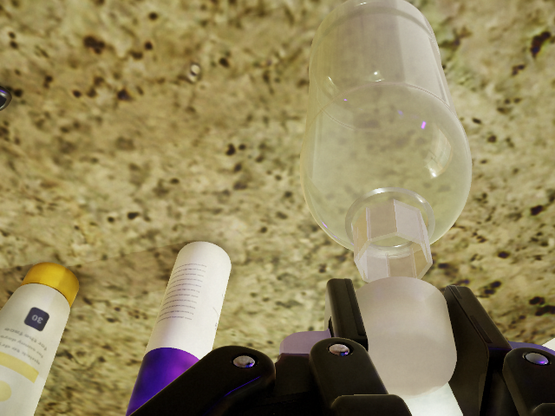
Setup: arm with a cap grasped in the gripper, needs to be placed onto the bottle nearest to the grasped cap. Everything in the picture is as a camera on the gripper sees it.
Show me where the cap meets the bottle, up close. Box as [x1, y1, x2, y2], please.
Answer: [290, 180, 500, 390]
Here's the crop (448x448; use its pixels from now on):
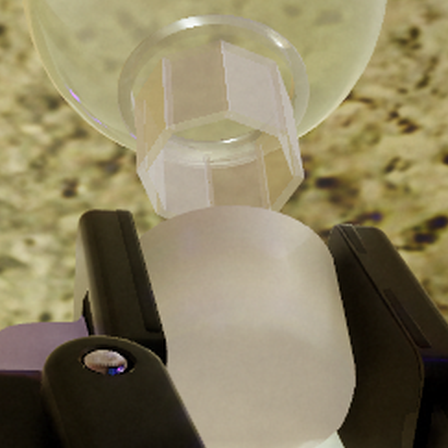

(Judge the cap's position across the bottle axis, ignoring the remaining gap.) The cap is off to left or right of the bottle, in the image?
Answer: Left

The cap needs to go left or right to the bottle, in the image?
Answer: Right

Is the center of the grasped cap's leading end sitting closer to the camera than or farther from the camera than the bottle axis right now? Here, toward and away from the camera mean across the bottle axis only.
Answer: Farther

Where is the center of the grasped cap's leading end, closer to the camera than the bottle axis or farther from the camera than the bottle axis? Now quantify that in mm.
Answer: Farther, 2.6 mm
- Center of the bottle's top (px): (220, 174)
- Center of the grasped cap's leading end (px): (224, 283)
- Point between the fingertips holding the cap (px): (221, 285)
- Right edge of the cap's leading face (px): (336, 272)
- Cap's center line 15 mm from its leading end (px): (237, 377)
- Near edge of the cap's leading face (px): (216, 204)
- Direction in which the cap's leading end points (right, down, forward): [0.05, -0.61, 0.79]
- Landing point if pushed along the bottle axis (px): (215, 189)
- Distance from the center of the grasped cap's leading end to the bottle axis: 2.7 mm
